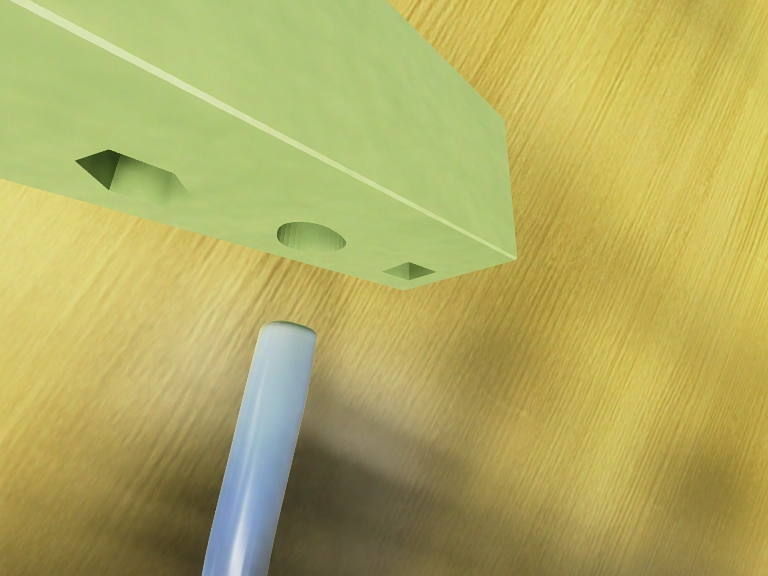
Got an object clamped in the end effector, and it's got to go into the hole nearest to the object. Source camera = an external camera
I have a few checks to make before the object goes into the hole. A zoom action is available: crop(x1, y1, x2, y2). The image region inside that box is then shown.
crop(130, 206, 500, 576)
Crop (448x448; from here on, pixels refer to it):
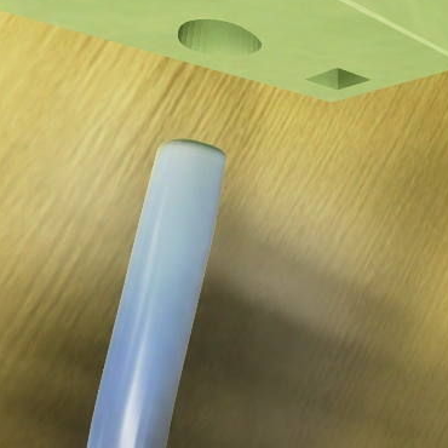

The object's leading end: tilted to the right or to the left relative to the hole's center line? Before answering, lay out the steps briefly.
Leading end at [193, 141]
30 mm back along its center line: [161, 295]
If it were straight, that would be at [175, 296]
The difference has a component of 13.5 px to the left
At about 5.52 px/mm, that's 13.5 / 5.52 = 2.4 mm
Its tail end leans asin(2.4 / 30) = 5° that way, so its leading end points to the right
Answer: right

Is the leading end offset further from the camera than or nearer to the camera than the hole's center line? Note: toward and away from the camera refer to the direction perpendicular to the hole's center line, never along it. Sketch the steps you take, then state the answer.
Leading end at [193, 141], hole at [218, 40]
Gap along the axis ≈ 19.5 mm
Pushed straight in, it lands at [203, 56]
Its miss has a component of 18.3 px further from the camera
Scale that way ≈ 1.79 px/mm
Offset = 18.3 / 1.79 = 10.2 mm
Answer: further

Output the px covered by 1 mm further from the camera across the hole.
2.0

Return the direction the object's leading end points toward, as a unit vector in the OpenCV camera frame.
[0.12, -0.95, 0.28]

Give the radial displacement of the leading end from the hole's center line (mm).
10.6
